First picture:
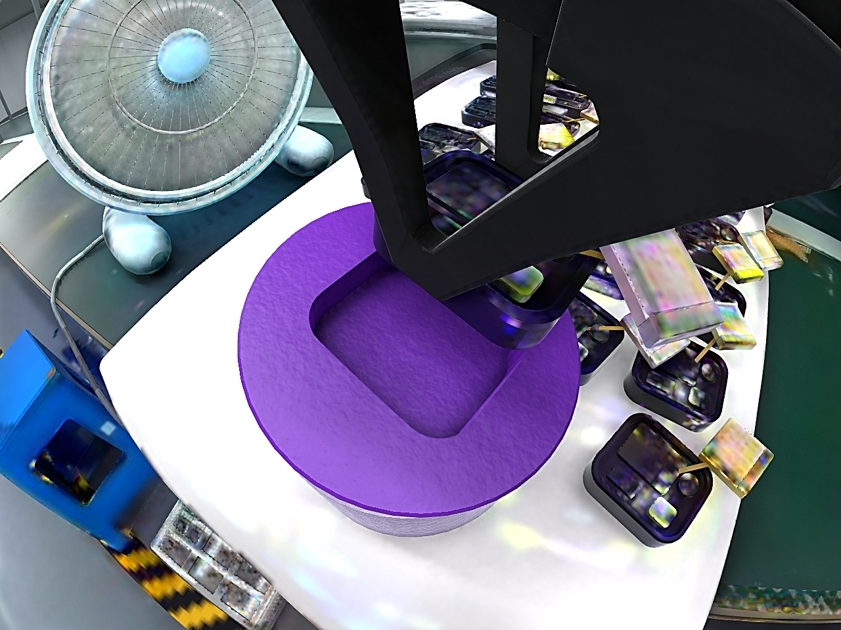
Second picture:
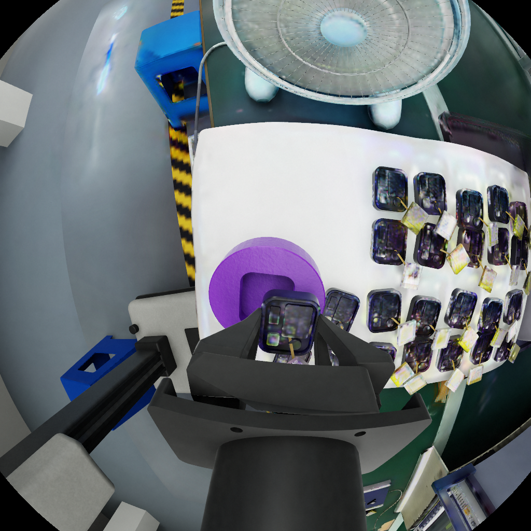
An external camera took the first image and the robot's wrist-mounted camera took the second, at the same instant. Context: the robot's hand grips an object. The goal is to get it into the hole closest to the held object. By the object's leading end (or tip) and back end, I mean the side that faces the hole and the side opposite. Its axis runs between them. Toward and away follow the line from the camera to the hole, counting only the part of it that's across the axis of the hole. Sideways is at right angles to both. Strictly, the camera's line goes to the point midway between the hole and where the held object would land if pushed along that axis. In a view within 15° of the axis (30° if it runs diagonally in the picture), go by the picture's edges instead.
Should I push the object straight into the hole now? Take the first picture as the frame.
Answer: No. Tilt the object's back end 3° right, pivoting on its leading end. Shift the object 6.9 mm left and 17.1 mm to the near side. Then guide it straight in.
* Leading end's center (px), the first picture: (483, 254)
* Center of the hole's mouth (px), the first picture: (420, 328)
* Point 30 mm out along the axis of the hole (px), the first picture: (446, 260)
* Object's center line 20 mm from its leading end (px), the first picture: (506, 194)
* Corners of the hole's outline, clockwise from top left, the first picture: (293, 314), (402, 231), (537, 340), (443, 455)
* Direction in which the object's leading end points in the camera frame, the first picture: [-0.14, 0.53, 0.84]
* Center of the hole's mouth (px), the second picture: (265, 302)
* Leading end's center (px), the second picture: (288, 319)
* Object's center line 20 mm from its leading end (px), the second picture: (288, 335)
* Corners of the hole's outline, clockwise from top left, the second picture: (240, 270), (296, 277), (287, 330), (238, 324)
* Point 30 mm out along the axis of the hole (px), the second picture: (261, 325)
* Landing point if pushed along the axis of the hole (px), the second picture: (288, 306)
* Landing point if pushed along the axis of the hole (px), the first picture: (464, 291)

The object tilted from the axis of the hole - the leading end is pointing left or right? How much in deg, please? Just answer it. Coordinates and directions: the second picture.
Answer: Left, 1°
